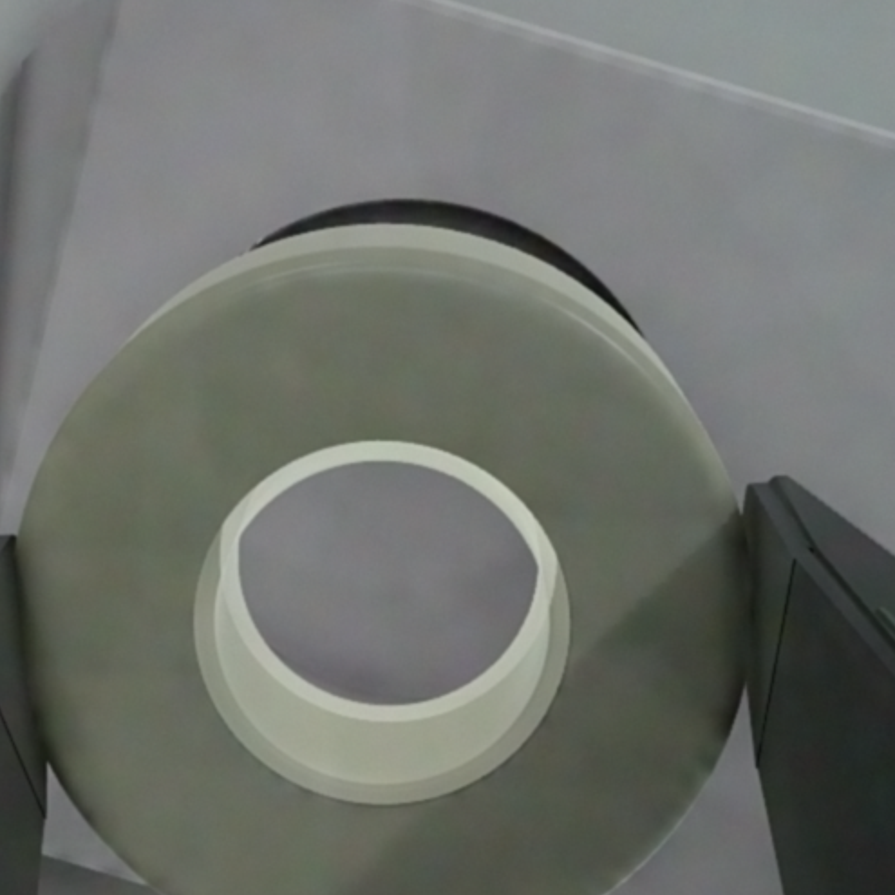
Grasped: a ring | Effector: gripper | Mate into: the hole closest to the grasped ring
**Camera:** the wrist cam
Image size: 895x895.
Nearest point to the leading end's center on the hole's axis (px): [324, 628]
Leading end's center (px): [388, 560]
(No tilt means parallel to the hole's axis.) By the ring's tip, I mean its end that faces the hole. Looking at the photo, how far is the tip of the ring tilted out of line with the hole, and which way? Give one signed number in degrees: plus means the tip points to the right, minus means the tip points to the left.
-5.5°
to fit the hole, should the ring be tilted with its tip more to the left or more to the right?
right
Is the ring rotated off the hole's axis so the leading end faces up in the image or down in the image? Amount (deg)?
0.7° down
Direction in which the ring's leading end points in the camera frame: [0.00, -0.26, 0.97]
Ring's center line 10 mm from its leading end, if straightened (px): [370, 597]
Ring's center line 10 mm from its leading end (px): [384, 595]
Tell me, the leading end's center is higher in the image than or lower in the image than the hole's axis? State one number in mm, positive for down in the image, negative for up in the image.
-5.2
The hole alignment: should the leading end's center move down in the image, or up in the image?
Down
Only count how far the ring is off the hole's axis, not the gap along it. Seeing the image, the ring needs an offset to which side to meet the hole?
The left
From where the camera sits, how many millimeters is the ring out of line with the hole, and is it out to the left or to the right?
4.6 mm, to the right
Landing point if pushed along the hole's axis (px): [456, 420]
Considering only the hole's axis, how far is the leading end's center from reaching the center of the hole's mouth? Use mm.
Can't tell exactly from nearly end-on: roughly 35 to 57 mm. A look from the side would help.
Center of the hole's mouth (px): [407, 473]
